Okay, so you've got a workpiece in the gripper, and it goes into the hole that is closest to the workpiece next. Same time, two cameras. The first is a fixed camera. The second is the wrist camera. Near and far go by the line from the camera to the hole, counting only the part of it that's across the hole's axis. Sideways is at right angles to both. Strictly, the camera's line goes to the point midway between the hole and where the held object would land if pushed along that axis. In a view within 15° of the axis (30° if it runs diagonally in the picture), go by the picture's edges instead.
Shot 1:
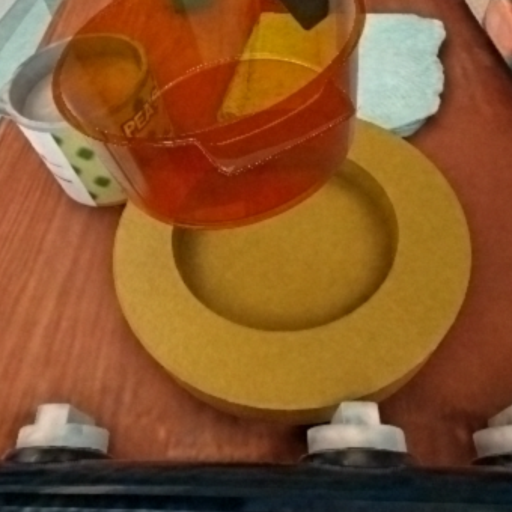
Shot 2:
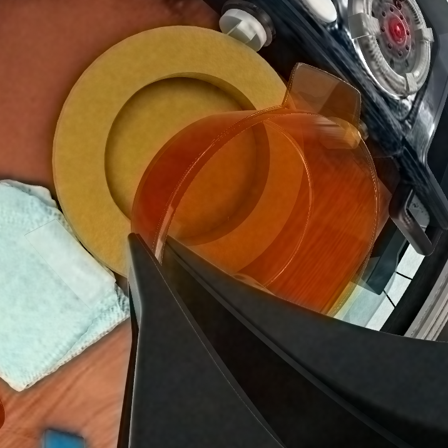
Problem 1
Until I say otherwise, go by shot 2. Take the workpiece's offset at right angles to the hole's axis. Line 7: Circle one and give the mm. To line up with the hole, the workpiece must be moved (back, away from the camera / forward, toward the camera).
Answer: Forward, toward the camera, 10.5 mm
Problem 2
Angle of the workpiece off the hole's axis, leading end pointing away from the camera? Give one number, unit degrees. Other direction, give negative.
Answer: -4.5
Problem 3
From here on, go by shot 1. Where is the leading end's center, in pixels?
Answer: [230, 131]
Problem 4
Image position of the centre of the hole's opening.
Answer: [280, 224]
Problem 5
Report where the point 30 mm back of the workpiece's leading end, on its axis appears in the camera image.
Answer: [206, 54]
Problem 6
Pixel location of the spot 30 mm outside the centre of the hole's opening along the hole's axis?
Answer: [275, 173]
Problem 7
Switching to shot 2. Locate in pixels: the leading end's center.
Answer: [233, 216]
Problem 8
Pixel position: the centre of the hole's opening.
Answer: [194, 160]
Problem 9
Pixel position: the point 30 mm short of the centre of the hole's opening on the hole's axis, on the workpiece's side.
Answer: [218, 166]
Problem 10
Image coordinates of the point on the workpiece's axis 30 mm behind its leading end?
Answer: [278, 243]
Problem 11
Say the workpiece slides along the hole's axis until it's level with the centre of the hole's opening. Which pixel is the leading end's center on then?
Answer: [200, 199]
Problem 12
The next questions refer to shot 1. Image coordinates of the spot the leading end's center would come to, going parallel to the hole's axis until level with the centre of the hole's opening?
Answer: [244, 200]
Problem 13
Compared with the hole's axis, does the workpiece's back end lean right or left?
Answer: Left
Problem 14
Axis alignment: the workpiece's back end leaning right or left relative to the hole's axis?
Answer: Left
